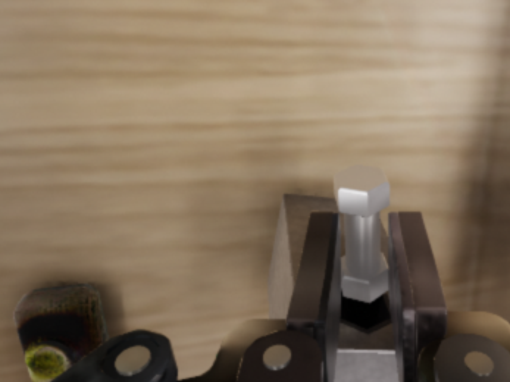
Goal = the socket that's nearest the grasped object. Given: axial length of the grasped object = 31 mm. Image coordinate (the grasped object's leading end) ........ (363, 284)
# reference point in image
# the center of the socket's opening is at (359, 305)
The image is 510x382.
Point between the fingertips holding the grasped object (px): (364, 241)
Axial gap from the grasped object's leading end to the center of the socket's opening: 4.2 mm
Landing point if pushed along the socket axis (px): (360, 298)
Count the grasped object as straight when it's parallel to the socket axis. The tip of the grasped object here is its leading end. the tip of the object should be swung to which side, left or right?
left
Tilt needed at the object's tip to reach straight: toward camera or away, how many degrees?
Toward, 8°
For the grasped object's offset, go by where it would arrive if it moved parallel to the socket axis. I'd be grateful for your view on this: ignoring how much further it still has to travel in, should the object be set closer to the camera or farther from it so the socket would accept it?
closer
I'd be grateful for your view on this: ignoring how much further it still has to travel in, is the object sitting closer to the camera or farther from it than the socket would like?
farther
